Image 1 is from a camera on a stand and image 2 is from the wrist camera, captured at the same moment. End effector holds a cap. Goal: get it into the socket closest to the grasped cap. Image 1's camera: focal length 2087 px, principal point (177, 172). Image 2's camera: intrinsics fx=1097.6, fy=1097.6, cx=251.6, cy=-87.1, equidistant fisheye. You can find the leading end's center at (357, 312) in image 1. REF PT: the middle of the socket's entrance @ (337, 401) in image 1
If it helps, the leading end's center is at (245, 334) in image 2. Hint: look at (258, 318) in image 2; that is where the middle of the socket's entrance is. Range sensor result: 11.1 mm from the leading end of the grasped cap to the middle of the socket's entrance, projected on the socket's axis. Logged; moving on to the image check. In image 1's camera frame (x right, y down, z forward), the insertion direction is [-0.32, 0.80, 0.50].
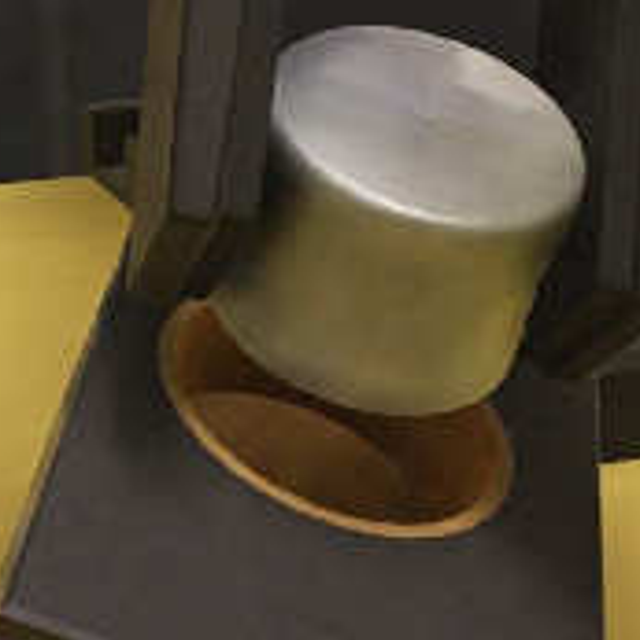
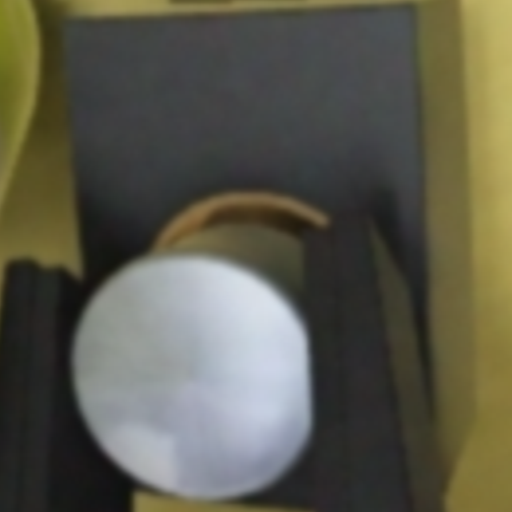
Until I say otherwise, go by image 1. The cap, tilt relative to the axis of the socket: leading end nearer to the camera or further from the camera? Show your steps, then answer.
If it were straight, the cap would be seen about 58° from end-on
It's seen about 52° from end-on
Its rear end leans 58 - 52 = 6° nearer to the camera, so its leading end points further from the camera
Final answer: Further

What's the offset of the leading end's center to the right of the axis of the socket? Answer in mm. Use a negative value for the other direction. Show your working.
Leading end at (357, 312), socket at (337, 401)
Gap along the axis ≈ 11.1 mm
Pushed straight in, it lands at (313, 403)
Its miss has a component of 21.0 px to the left
Scale that way ≈ 10.73 px/mm
Offset = 21.0 / 10.73 = 2.0 mm
Final answer: -2.0

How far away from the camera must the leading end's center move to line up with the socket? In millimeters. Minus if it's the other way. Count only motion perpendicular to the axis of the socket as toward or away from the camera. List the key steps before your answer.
Image 1: leading end at (357, 312), socket at (337, 401)
Image 2: leading end at (245, 334), socket at (258, 318)
Let g be the gap along the axis, d the offset away from image 1's camera, and s the offset to the right in image 1
s ≈ -2.0 mm
In image 1 it looks 8.1 mm out along the axis: 0.83 g + 0.56 d = 8.1
In image 2 it looks 0.3 mm across the axis (right is positive): 0.61 d - 0.79 s = 0.3
Solving: g = 11.2 mm, d = -2.1 mm
Final answer: 2.1

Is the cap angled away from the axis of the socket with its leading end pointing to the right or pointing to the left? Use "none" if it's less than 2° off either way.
Right
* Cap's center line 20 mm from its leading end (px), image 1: (420, 138)
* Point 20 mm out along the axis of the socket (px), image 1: (418, 235)
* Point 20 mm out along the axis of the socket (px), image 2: (202, 369)
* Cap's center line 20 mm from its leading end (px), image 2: (197, 376)
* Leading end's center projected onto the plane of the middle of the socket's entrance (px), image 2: (273, 307)

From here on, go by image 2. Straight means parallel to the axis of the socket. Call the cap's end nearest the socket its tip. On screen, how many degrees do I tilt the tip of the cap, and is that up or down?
6°, up

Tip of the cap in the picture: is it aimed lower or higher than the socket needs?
lower
